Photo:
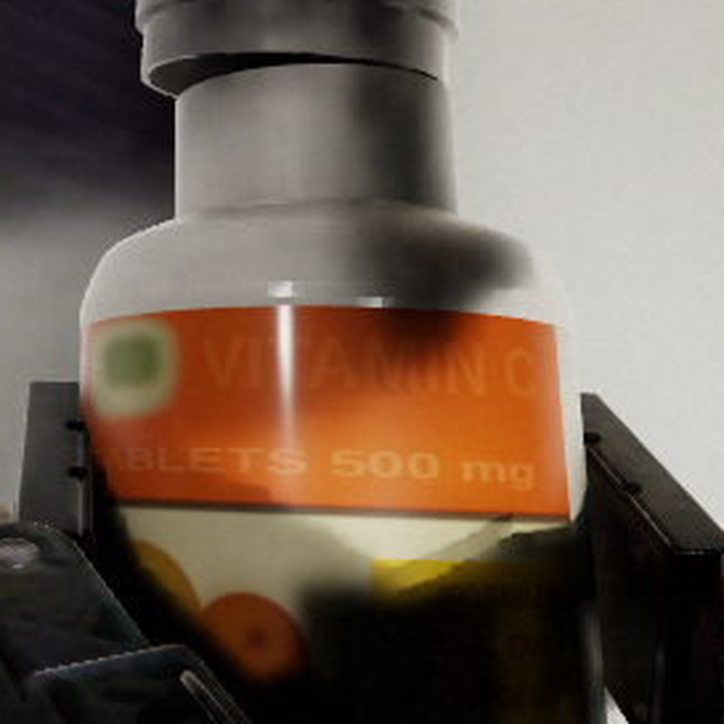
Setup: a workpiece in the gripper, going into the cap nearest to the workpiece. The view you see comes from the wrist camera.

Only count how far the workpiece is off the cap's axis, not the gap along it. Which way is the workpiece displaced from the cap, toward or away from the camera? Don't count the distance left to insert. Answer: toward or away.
toward

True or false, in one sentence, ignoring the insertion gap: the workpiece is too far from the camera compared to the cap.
False, it is not too far from the camera.

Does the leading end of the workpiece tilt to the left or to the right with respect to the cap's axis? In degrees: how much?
Left, 4°

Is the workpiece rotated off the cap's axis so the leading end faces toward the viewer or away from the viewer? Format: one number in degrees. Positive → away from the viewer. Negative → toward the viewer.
5

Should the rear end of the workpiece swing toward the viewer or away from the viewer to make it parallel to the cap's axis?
Away
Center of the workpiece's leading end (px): (311, 105)
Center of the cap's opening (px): (290, 85)
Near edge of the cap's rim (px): (290, 52)
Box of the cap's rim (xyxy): [147, 52, 439, 113]
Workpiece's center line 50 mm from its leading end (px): (324, 539)
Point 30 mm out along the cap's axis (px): (278, 330)
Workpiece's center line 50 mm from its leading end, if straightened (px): (291, 534)
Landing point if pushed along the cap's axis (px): (312, 82)
